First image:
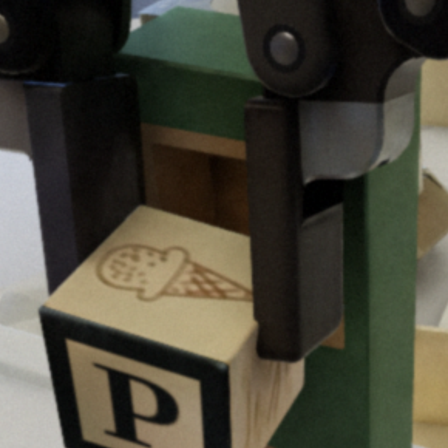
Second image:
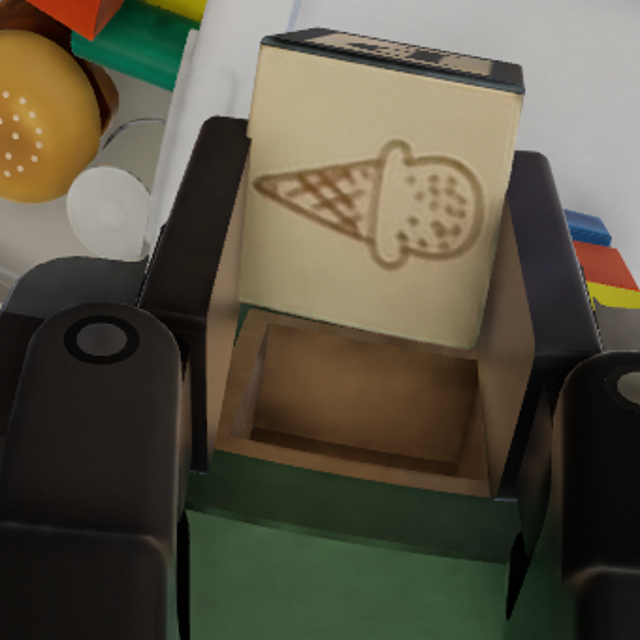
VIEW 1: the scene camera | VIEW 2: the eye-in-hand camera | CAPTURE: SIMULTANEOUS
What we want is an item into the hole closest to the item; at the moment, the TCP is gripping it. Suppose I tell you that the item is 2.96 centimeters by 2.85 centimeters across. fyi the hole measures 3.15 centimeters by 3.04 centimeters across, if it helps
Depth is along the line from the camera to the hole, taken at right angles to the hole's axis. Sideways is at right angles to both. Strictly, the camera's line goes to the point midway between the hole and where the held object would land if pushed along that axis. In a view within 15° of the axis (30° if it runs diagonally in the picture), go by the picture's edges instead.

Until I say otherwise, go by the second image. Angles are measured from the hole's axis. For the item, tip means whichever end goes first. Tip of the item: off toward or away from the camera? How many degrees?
Toward, 5°
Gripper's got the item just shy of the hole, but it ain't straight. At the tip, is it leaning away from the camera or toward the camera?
Toward
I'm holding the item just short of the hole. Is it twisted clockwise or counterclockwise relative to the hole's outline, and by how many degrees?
Clockwise, 7 degrees.
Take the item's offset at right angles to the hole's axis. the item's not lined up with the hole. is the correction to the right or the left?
to the right
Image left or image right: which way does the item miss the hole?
Image left
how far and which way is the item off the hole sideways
3.3 mm left
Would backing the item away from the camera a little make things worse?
Yes
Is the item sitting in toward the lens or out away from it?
out
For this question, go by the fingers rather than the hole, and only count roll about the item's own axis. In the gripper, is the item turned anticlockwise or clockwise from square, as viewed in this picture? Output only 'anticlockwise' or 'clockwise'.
clockwise
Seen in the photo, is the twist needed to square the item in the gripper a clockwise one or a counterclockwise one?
It's a counterclockwise twist.
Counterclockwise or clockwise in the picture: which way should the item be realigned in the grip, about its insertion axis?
counterclockwise
